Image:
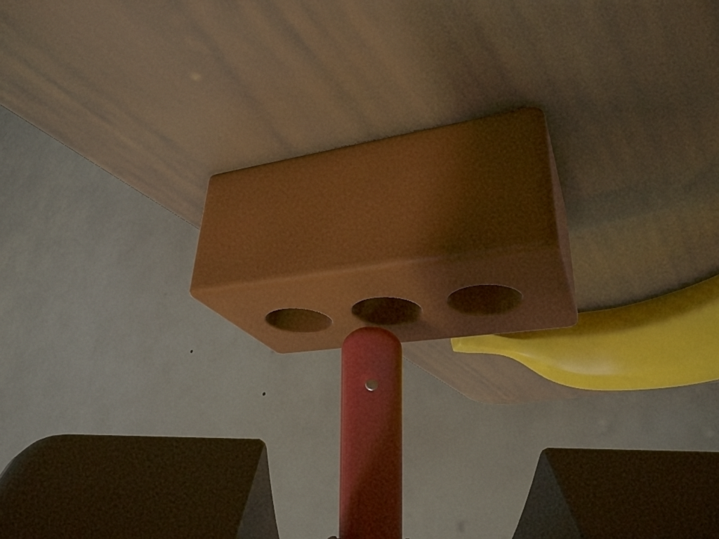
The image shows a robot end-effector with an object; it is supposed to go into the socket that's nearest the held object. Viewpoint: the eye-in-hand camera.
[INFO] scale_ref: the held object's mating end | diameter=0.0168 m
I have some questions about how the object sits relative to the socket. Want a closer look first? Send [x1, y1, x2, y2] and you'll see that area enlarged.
[170, 169, 540, 539]
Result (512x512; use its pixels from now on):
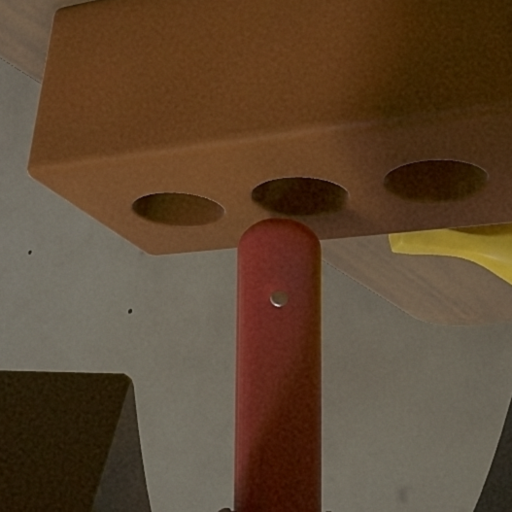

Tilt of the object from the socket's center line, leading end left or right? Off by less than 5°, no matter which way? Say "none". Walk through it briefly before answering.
Leading end at (279, 224)
30 mm back along its center line: (278, 371)
If it were straight, that would be at (276, 374)
The difference has a component of 2.1 px right
At about 5.37 px/mm, that's 2.1 / 5.37 = 0.4 mm
Its rear end leans asin(0.4 / 30) = 1° that way, so its leading end points left
So: none

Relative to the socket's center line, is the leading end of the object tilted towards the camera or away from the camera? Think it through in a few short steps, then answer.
If it were straight, the object would be seen about 69° from end-on
It's seen about 64° from end-on
Its rear end leans 69 - 64 = 5° towards the camera, so its leading end points away from the camera
So: Away
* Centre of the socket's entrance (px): (300, 197)
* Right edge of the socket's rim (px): (349, 197)
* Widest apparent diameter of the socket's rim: 97 px
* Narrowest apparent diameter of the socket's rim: 37 px
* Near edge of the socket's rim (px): (301, 177)
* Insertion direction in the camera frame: [0.03, -0.90, 0.44]
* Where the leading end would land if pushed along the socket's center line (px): (280, 196)
